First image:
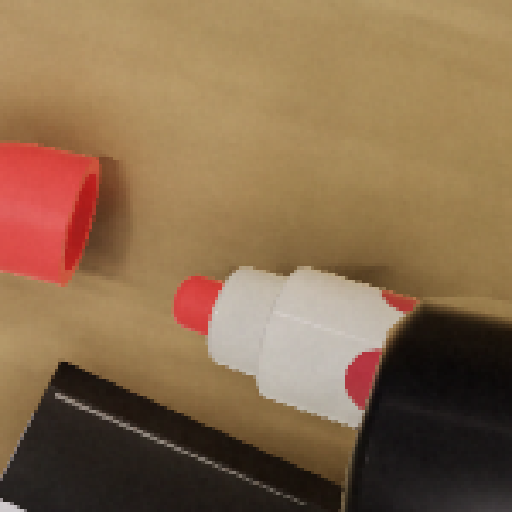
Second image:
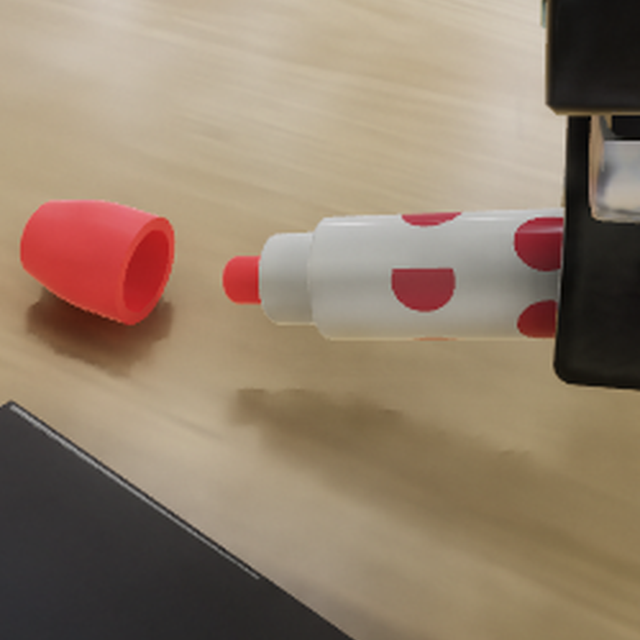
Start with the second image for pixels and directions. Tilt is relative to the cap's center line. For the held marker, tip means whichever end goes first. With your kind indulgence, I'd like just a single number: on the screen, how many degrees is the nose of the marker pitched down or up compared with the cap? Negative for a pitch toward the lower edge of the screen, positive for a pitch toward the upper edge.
-17°
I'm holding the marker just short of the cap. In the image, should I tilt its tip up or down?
Up
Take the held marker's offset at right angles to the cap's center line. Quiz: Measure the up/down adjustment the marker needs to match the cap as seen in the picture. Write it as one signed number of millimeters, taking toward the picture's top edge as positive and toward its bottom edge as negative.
-2.4 mm
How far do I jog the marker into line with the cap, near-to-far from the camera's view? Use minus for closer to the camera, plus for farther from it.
+7.0 mm
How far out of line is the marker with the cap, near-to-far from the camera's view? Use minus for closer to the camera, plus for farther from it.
-7.0 mm
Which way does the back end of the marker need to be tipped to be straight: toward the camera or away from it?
The back end needs to be tipped away from the camera.
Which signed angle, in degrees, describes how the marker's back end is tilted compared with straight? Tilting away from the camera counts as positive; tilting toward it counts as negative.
-6°
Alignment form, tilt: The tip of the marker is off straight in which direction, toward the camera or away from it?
The tip is off straight by 6° away from the camera.
